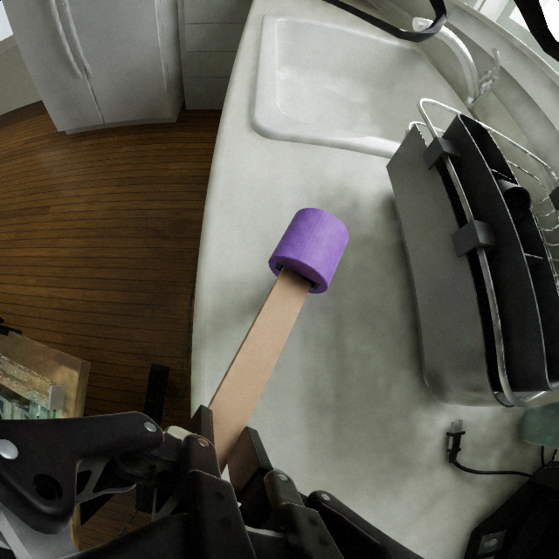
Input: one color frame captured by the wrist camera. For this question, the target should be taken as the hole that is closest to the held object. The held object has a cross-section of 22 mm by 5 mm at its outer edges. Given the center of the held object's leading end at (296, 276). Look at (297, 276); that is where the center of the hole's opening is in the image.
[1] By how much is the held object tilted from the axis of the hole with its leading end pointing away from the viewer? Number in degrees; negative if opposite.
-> 12
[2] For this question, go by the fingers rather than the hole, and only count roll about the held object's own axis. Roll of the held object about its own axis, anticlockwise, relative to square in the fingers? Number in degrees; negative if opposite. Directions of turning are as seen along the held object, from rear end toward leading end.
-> -1
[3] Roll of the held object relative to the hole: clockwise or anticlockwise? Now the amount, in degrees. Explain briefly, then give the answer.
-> Across its leading end, its midline runs from (283, 266) to (309, 285)
Matched to the hole, that would run from (282, 268) to (311, 284)
So it's rolled about 14° clockwise
So: 14 degrees clockwise
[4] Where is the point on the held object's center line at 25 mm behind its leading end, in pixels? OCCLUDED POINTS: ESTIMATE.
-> (282, 306)
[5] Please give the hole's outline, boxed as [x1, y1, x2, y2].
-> [278, 264, 316, 287]
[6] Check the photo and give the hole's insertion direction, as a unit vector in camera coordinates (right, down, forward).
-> [0.44, -0.82, 0.36]
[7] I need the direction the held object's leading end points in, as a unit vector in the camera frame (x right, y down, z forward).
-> [0.39, -0.74, 0.55]
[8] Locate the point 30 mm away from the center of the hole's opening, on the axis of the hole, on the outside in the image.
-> (277, 314)
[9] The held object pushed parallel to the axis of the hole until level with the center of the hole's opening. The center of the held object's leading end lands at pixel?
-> (297, 274)
